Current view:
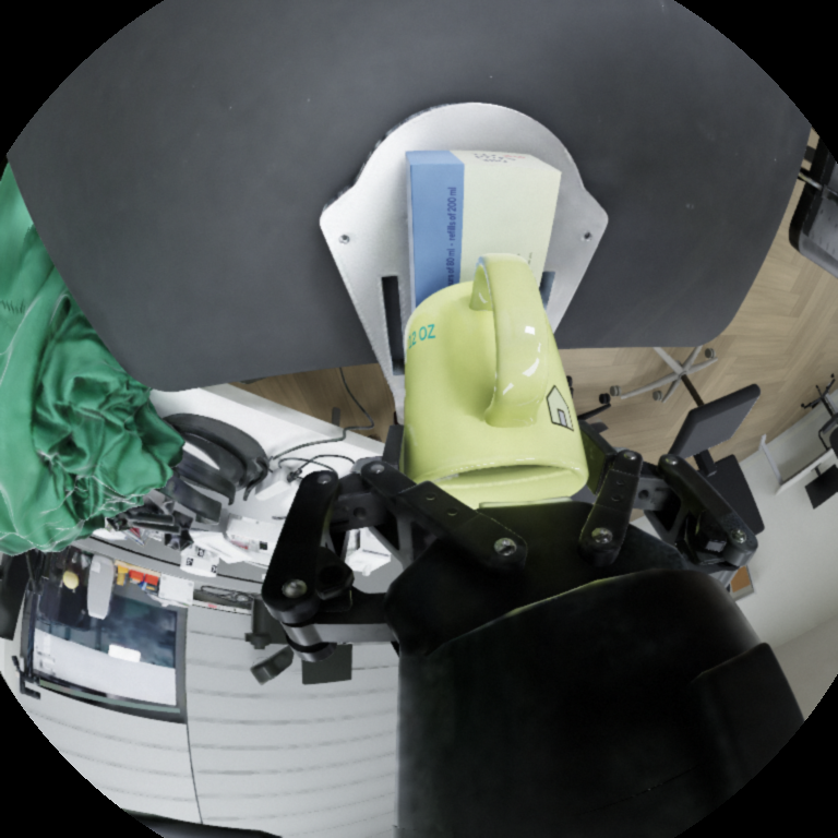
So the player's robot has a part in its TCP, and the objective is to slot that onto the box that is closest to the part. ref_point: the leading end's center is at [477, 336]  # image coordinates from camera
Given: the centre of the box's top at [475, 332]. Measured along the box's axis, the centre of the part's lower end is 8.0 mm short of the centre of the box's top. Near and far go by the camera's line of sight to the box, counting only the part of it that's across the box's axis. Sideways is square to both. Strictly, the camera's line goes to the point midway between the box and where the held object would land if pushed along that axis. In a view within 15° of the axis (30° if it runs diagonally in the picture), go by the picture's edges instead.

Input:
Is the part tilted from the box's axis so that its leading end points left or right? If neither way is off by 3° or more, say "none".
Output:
Right
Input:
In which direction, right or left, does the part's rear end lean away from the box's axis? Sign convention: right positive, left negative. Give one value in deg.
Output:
-7
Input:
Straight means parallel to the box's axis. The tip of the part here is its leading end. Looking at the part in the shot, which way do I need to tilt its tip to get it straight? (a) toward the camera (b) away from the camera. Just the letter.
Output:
b
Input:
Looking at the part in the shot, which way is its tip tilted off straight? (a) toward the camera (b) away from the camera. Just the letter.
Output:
a
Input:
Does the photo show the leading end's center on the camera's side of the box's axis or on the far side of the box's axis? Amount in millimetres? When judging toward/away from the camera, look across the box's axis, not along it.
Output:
Camera's side, 3.6 mm
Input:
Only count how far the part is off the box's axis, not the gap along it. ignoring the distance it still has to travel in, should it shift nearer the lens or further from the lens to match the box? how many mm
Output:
further from the lens, 3.6 mm
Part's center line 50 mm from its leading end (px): [487, 409]
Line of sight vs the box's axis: 42°
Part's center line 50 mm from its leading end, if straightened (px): [498, 402]
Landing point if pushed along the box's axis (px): [474, 328]
